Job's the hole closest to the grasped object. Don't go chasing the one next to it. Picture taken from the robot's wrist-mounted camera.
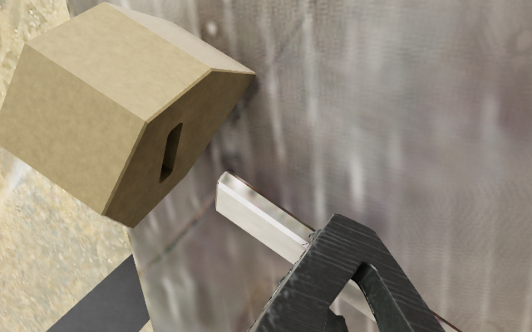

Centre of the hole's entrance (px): (170, 154)
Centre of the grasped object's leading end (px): (217, 188)
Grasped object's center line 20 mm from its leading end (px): (283, 231)
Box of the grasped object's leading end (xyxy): [211, 168, 226, 203]
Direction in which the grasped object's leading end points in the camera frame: [-0.83, -0.55, 0.06]
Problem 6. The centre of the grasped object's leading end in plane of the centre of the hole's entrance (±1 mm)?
No
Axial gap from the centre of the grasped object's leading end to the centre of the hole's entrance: 15.2 mm
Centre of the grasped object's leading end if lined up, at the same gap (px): (218, 186)
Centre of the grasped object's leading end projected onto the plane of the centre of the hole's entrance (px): (169, 156)
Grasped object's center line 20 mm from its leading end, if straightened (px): (283, 231)
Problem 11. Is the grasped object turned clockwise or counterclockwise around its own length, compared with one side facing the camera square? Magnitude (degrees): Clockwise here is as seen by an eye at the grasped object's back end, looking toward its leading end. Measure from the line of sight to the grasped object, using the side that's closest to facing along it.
Clockwise, 17°
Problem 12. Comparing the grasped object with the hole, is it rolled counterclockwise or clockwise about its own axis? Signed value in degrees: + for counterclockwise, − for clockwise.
19
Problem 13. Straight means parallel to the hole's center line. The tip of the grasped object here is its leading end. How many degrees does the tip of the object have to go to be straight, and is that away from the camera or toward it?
5°, away from the camera
